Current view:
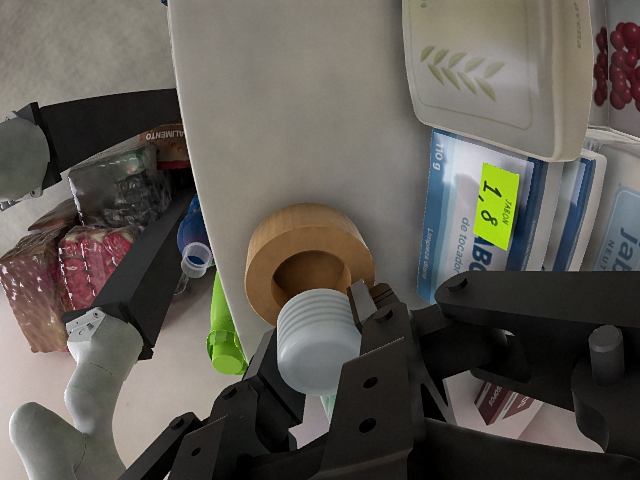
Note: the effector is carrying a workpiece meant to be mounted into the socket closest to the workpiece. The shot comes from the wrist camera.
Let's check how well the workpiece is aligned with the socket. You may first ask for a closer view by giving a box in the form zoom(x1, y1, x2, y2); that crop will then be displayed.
zoom(180, 200, 400, 420)
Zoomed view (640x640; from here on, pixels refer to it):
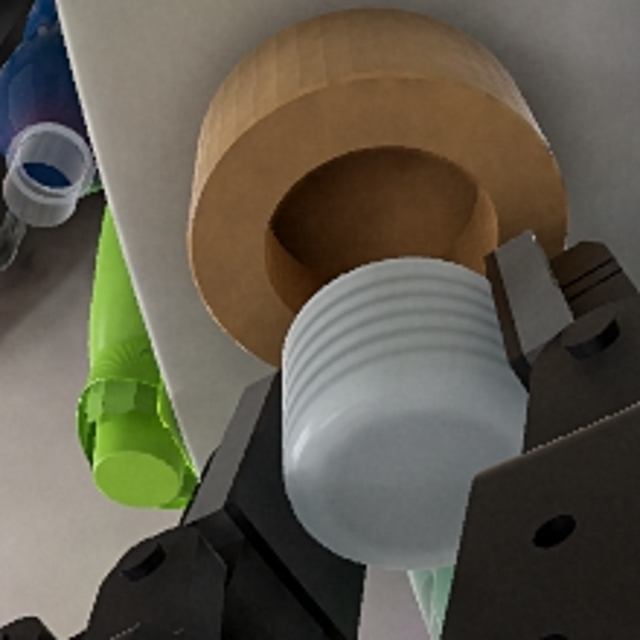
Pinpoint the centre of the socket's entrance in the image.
[382, 250]
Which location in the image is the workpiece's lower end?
[405, 363]
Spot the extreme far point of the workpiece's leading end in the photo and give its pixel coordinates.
[422, 452]
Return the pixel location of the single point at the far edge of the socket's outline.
[399, 337]
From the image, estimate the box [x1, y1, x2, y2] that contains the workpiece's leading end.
[282, 256, 525, 454]
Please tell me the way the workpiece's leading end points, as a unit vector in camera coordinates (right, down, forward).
[-0.10, -0.36, 0.93]
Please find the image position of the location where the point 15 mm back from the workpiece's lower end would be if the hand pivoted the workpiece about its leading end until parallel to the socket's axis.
[422, 452]
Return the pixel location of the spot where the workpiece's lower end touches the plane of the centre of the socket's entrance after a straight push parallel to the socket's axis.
[391, 290]
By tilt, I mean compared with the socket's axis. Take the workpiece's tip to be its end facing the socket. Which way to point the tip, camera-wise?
Toward the camera.
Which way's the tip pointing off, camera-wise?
Away from the camera.
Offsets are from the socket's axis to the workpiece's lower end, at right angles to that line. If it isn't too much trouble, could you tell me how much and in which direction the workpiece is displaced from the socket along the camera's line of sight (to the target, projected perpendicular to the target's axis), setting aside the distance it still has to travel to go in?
7.0 mm away from the camera
